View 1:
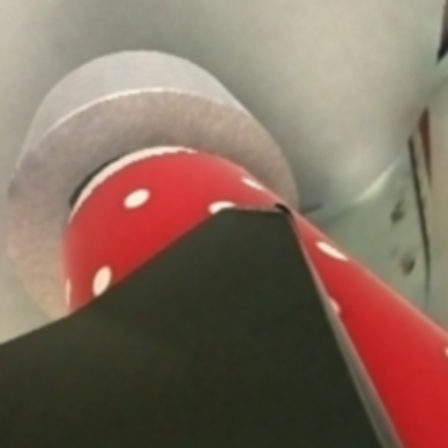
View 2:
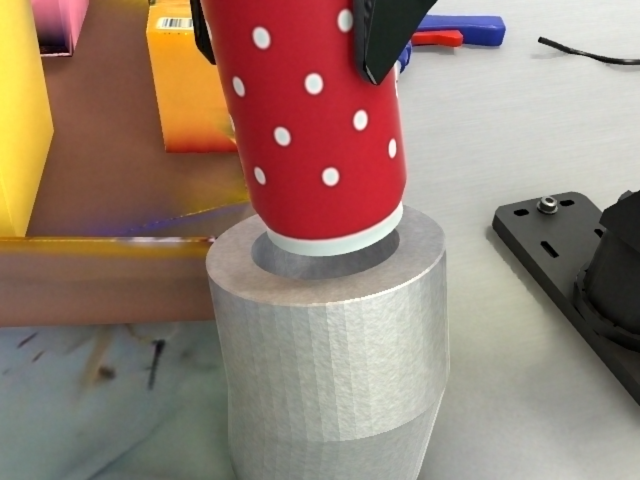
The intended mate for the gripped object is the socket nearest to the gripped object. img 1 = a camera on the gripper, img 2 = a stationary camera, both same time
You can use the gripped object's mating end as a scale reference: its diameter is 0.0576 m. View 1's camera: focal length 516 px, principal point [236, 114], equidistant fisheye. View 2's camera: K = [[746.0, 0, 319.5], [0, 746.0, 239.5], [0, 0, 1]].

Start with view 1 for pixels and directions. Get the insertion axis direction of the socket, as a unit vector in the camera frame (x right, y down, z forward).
[-0.26, -0.29, 0.92]

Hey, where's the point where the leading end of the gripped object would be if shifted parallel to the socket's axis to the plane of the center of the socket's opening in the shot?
[154, 212]

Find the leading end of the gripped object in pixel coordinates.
[160, 236]

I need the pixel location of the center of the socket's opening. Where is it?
[156, 237]

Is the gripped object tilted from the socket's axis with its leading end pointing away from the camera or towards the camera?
away

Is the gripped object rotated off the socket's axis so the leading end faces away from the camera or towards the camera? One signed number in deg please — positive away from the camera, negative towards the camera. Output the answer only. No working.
2

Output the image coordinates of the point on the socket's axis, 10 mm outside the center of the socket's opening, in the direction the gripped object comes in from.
[160, 254]

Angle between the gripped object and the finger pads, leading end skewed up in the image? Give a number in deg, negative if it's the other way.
1

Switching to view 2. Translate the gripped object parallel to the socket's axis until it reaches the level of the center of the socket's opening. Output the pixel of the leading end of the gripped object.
[337, 250]

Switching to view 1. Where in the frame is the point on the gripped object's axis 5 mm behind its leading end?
[165, 244]

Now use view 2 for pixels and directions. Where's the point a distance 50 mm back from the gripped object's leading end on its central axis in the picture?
[311, 91]

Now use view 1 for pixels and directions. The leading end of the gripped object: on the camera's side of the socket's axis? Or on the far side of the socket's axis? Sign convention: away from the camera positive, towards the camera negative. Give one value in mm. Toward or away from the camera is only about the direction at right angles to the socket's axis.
-8.6

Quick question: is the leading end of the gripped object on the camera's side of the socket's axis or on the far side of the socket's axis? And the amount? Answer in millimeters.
camera's side, 8.6 mm

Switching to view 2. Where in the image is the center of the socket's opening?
[324, 243]

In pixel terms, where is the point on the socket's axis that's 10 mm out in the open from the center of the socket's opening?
[322, 220]

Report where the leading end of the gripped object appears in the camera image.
[334, 216]
